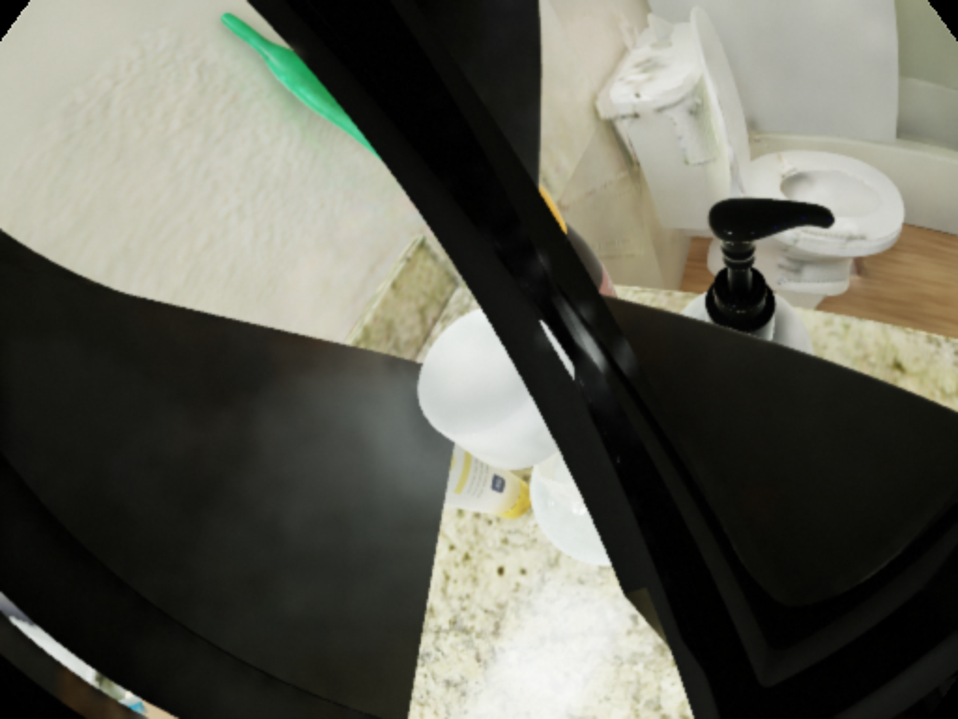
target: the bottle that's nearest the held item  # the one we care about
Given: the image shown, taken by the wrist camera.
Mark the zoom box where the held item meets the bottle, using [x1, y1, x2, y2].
[440, 320, 660, 540]
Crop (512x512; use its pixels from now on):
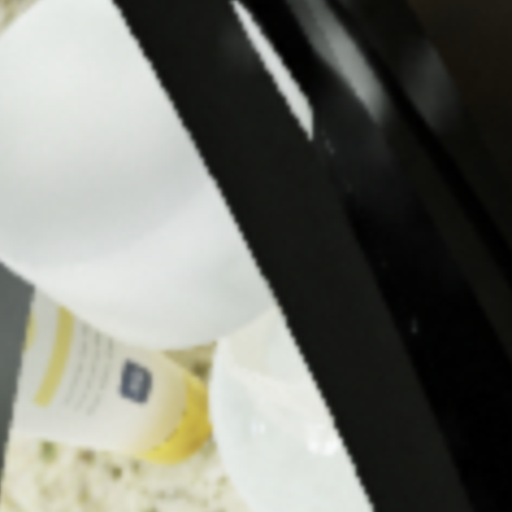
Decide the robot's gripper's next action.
It's lined up and straight, so slide it straight on.
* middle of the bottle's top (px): [293, 302]
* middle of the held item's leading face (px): [187, 201]
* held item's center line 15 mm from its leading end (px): [110, 123]
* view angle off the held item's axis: 36.5 degrees
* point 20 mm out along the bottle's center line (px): [229, 241]
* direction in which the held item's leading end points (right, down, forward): [0.50, 0.51, 0.70]
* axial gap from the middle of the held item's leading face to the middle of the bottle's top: 31.0 mm
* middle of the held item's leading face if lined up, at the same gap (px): [183, 197]
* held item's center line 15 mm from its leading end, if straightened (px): [108, 125]
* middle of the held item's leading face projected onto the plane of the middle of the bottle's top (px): [297, 305]
